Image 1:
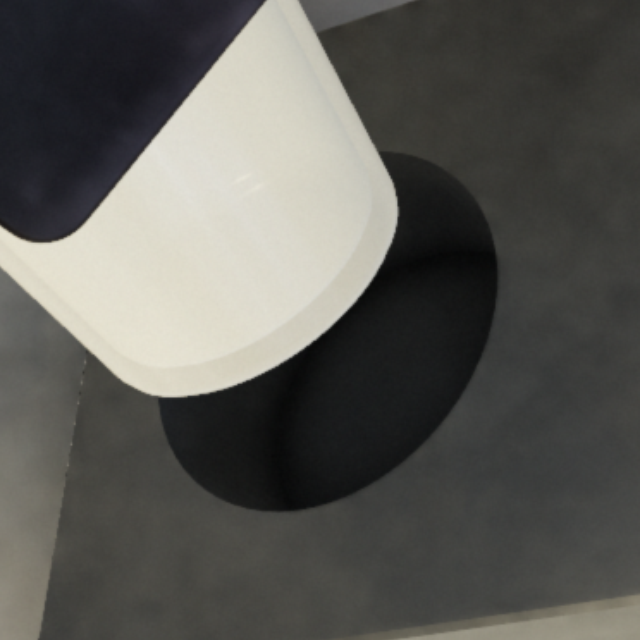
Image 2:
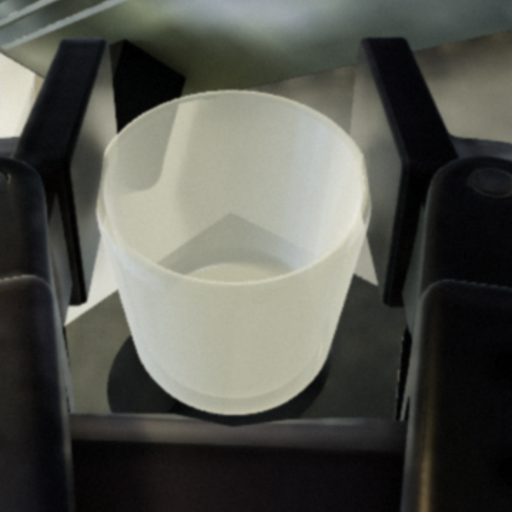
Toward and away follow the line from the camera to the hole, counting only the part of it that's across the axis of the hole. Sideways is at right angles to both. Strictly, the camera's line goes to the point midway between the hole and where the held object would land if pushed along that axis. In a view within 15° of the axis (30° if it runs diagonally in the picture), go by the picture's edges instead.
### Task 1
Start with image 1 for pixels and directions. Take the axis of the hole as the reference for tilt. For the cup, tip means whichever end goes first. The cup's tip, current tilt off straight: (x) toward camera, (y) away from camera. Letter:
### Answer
x
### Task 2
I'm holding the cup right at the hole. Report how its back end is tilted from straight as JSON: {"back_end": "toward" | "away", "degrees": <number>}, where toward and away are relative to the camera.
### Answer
{"back_end": "away", "degrees": 15}
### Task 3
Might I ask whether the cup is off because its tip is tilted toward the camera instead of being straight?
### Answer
Yes
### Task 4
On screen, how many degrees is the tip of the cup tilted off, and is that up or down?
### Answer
13°, down
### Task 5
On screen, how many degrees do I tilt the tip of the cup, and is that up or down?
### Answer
13°, up
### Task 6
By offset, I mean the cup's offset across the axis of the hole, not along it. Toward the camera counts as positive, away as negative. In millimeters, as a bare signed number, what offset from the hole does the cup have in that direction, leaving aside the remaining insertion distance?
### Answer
-4.1
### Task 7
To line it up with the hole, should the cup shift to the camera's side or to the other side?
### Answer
the camera's side
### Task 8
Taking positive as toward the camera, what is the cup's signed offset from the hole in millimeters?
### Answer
-4.1 mm
